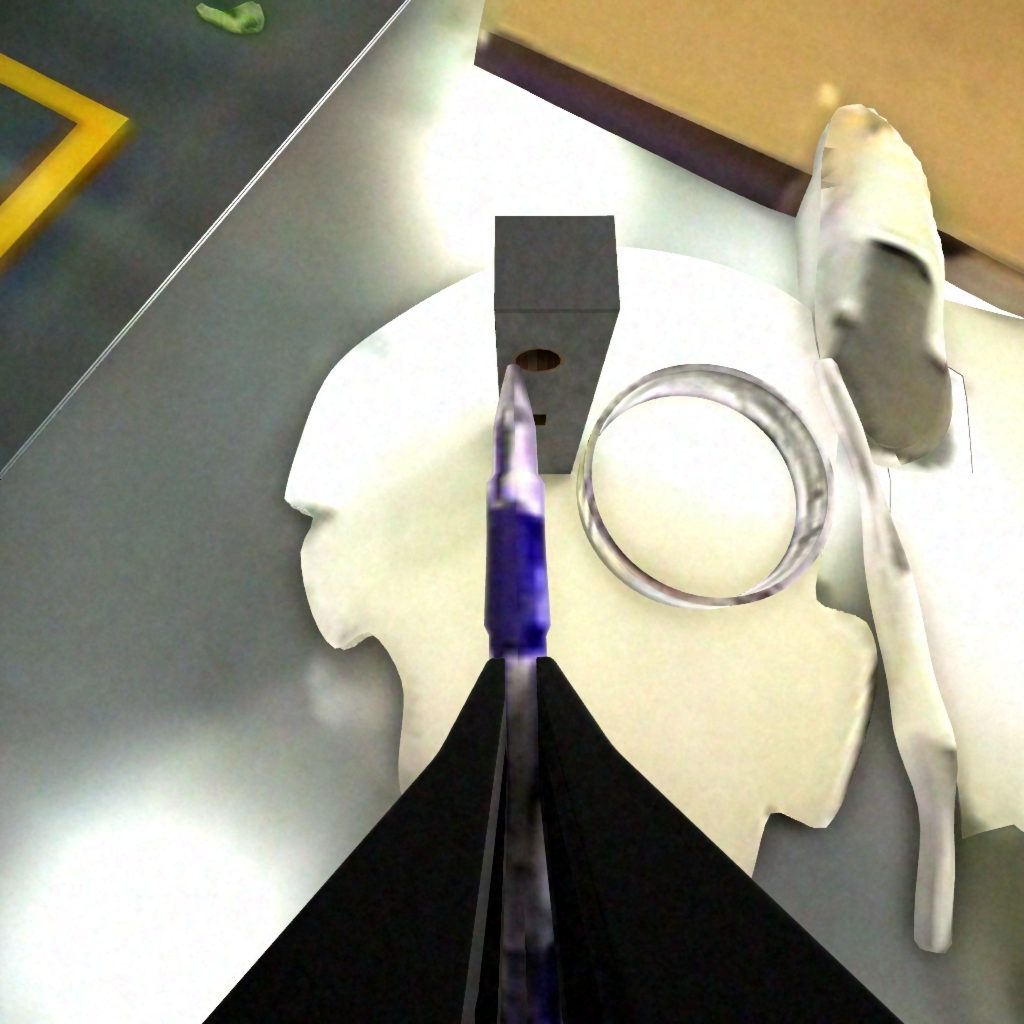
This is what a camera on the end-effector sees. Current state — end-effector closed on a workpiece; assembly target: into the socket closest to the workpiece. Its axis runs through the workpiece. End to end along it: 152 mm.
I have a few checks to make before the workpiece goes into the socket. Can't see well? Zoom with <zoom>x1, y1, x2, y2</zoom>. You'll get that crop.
<zoom>370, 300, 610, 540</zoom>
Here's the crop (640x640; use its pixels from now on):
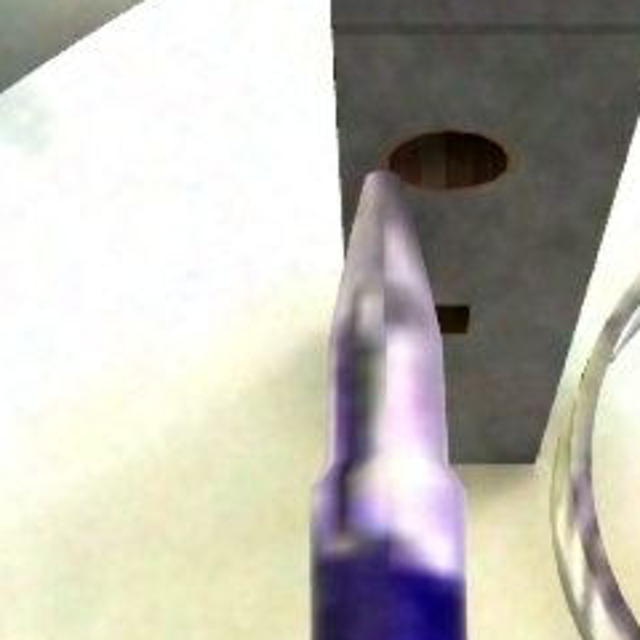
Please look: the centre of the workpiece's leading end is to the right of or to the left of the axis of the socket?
left
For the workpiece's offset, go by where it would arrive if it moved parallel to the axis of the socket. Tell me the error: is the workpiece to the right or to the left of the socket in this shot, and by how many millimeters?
To the left, 5.4 millimeters
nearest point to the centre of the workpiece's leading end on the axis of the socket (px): (448, 200)
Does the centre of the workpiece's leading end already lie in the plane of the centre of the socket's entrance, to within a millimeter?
no
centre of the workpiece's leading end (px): (382, 177)
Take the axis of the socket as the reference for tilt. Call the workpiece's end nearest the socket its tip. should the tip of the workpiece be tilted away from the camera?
yes
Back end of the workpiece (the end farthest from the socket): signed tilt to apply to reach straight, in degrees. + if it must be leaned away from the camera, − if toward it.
-6°
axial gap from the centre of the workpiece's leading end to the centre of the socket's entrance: 3.5 mm
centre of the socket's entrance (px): (448, 163)
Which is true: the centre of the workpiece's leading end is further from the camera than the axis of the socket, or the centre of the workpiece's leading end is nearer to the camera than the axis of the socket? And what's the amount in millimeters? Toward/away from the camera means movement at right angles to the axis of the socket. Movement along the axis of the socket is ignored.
3.9 mm nearer
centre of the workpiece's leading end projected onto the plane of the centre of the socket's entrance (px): (382, 139)
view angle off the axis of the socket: 59°
